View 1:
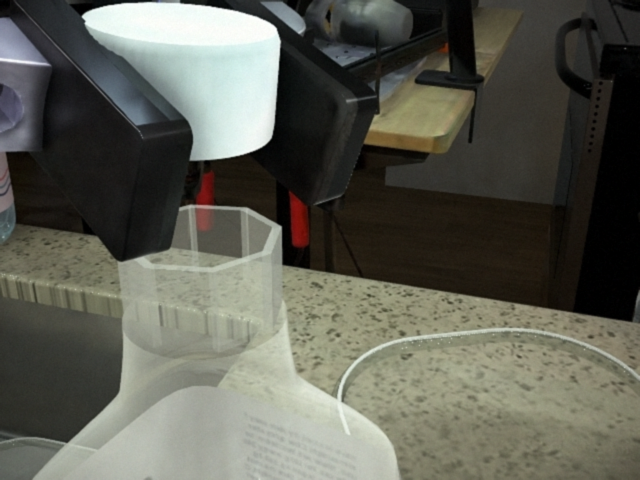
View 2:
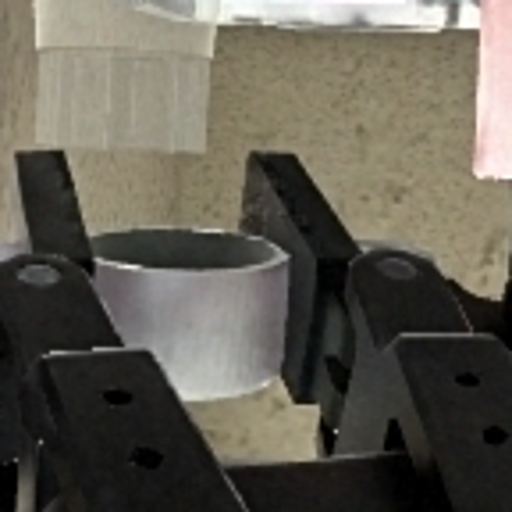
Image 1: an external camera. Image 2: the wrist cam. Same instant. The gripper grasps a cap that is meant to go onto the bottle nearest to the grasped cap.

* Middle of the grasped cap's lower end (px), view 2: [178, 248]
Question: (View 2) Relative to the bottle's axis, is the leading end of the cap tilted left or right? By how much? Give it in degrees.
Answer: 1° left
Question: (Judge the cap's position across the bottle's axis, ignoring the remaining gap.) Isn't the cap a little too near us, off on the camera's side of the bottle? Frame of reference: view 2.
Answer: Yes
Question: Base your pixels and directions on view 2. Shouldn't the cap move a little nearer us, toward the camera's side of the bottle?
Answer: No
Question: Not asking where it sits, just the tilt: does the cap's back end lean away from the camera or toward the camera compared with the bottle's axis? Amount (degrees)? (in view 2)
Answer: 5° away
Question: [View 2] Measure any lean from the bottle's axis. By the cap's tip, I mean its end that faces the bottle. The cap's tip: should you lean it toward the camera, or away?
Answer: away
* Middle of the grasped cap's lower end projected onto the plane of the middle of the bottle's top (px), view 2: [184, 154]
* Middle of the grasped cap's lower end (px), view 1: [180, 126]
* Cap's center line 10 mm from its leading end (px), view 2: [175, 319]
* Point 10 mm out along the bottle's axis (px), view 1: [196, 173]
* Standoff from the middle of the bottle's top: 12.7 mm
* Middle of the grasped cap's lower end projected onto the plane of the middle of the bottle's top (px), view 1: [185, 198]
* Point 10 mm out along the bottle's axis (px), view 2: [114, 216]
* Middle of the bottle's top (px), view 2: [118, 147]
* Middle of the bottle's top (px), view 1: [200, 235]
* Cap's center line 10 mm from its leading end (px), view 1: [181, 65]
